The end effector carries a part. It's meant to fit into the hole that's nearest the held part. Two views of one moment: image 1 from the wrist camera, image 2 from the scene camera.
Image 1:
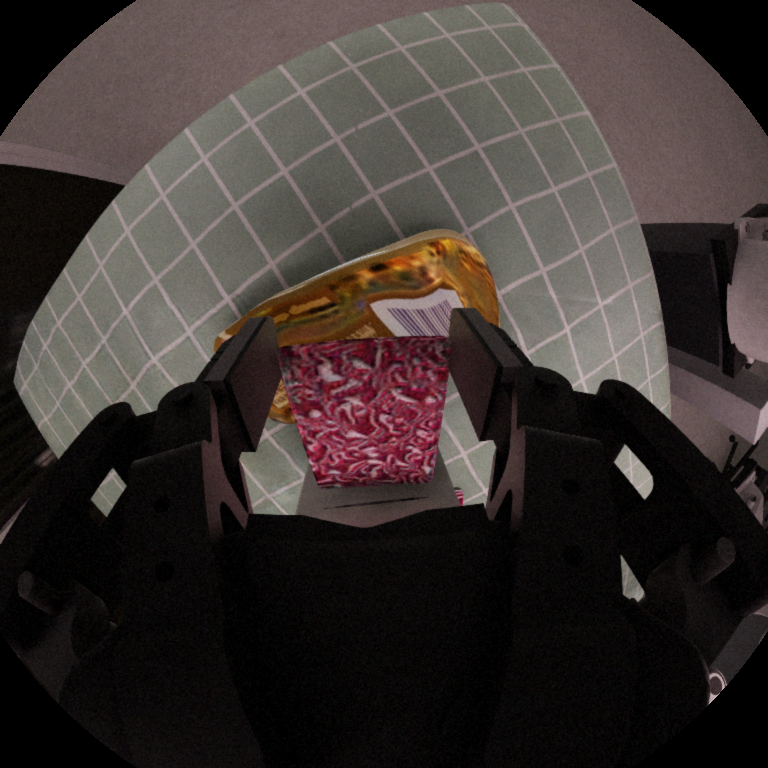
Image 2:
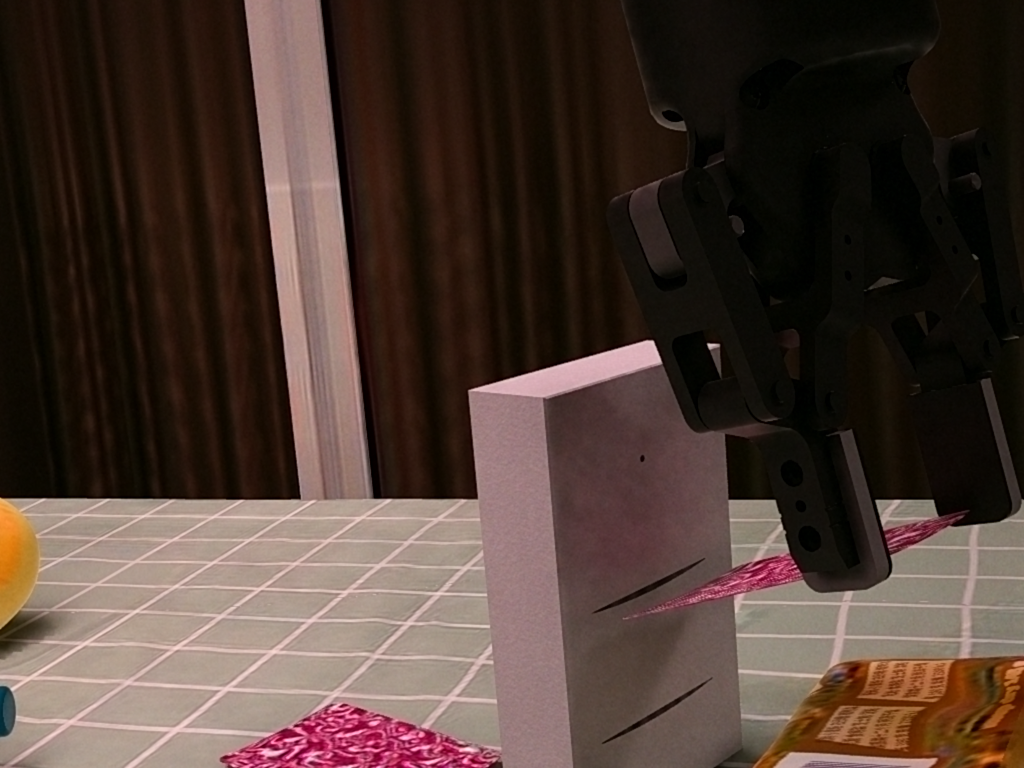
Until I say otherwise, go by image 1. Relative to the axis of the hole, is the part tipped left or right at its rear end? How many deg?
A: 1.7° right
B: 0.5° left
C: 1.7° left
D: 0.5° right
A
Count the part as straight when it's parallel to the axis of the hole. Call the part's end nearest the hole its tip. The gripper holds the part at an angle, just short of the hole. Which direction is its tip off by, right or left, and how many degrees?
Left, 1.7 degrees
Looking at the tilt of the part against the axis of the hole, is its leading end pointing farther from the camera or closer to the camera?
Farther
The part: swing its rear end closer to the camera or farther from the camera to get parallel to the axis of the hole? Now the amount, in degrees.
Farther, 20.7°
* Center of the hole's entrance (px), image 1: (377, 502)
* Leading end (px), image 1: (375, 486)
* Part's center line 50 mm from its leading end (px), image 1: (369, 420)
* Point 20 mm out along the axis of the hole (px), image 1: (372, 472)
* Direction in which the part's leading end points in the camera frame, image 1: [0.03, 0.75, 0.66]
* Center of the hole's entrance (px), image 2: (651, 587)
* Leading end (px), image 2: (680, 593)
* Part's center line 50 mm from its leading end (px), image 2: (810, 563)
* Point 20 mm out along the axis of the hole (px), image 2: (705, 598)
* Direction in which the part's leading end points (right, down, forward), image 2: [-0.62, 0.27, 0.74]
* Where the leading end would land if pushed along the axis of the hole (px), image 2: (650, 587)
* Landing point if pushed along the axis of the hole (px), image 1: (378, 502)
